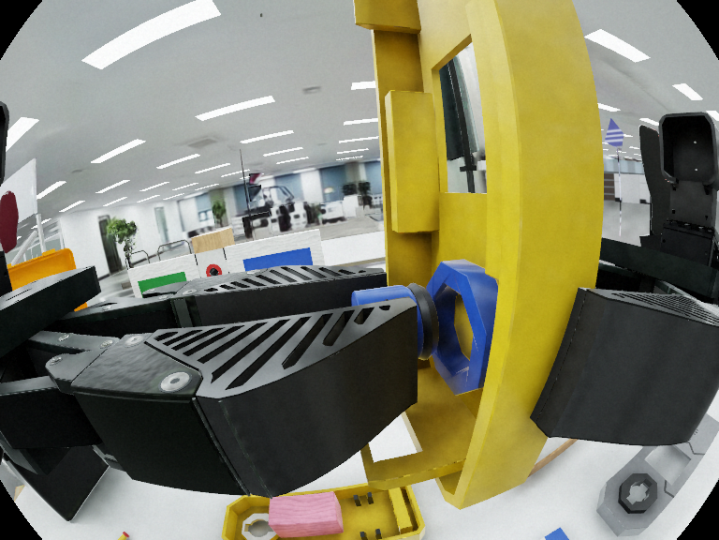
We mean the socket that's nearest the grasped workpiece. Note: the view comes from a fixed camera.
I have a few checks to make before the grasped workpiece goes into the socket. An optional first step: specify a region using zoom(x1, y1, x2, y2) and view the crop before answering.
zoom(320, 200, 550, 430)
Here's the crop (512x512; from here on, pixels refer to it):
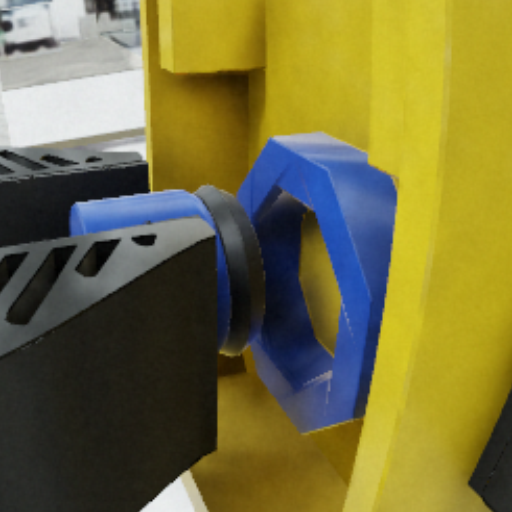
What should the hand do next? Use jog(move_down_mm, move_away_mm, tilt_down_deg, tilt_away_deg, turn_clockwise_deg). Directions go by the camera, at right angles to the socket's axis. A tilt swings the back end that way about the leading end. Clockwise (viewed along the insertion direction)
jog(4.0, -2.6, -1, -1, 0)
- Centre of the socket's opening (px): (287, 290)
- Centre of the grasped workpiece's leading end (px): (236, 267)
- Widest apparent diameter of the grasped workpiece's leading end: 163 px
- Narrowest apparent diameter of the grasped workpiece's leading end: 55 px
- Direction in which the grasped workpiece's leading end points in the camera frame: [0.98, -0.12, 0.13]
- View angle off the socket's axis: 65°
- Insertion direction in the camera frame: [0.98, -0.10, 0.15]
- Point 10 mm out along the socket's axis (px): (213, 303)
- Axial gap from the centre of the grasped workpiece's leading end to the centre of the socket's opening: 5 mm
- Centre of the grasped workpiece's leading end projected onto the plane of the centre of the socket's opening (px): (274, 261)
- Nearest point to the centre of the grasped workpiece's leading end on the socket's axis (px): (248, 297)
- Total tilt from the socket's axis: 2°
